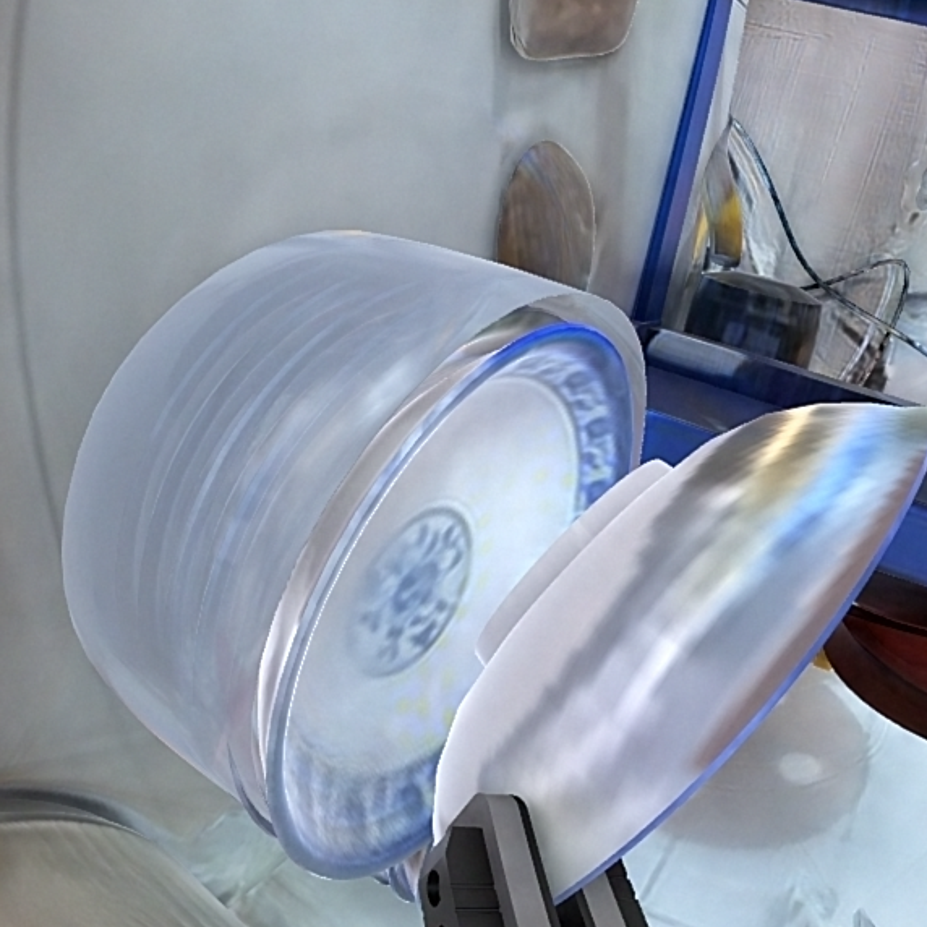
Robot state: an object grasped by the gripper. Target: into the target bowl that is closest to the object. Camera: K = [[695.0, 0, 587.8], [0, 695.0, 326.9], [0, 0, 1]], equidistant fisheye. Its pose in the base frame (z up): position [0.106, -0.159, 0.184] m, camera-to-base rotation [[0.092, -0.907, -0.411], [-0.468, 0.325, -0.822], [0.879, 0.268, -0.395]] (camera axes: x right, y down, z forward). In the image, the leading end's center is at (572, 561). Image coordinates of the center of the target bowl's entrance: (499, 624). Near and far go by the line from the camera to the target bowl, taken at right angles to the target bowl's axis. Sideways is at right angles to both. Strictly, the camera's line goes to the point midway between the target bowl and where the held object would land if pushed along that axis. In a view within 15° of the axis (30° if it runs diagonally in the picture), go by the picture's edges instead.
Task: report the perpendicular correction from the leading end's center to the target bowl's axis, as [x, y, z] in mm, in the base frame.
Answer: [-29.5, 8.2, 0.0]

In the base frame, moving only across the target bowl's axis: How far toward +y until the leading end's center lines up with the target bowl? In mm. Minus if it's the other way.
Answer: +8.2

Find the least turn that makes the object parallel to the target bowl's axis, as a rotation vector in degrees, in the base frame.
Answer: [8, 18, 0]

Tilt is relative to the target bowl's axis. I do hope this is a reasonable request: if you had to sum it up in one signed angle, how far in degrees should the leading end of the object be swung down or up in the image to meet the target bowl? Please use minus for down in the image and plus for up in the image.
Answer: -18°

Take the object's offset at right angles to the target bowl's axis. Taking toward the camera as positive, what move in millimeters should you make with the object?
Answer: -17.5 mm

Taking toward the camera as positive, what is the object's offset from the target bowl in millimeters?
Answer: 17.5 mm

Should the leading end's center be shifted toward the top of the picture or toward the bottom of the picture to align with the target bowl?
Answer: Down
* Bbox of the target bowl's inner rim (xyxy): [285, 344, 627, 862]
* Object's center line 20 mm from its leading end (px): (628, 611)
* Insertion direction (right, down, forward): [-0.88, -0.27, 0.39]
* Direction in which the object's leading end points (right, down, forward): [-0.73, -0.58, 0.36]
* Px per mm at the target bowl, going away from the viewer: 1.2
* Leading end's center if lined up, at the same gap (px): (550, 650)
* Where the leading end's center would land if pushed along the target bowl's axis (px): (517, 536)
